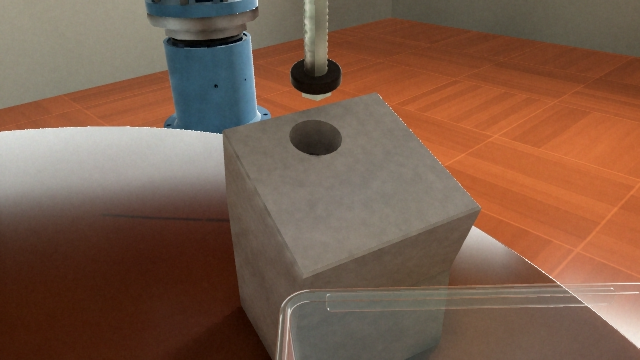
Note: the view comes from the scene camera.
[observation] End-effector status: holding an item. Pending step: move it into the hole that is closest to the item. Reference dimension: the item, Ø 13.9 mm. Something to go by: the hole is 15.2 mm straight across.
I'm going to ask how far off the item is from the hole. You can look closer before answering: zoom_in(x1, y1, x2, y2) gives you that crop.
zoom_in(150, 0, 420, 270)
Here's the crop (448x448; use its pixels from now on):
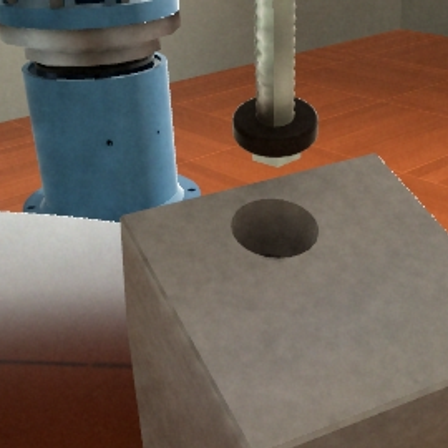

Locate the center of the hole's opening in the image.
(275, 227)

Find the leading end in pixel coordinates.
(275, 151)

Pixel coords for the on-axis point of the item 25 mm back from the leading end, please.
(274, 9)

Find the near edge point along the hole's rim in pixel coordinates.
(271, 257)

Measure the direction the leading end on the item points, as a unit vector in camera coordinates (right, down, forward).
[0.00, 0.70, 0.72]

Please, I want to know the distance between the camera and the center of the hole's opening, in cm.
14.0 cm

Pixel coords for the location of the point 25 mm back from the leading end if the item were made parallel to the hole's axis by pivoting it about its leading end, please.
(291, 11)

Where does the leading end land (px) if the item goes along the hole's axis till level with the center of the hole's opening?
(269, 204)

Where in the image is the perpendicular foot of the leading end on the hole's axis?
(281, 174)

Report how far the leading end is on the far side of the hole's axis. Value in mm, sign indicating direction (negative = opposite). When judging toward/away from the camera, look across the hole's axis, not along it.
6.0

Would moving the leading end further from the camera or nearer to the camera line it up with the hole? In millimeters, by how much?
Nearer, 6.0 mm

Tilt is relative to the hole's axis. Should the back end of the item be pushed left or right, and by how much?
Right, 6°

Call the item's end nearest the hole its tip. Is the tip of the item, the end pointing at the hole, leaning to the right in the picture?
Yes

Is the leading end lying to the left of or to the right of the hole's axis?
Left

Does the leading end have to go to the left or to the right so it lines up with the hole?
Right

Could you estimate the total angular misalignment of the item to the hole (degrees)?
6°
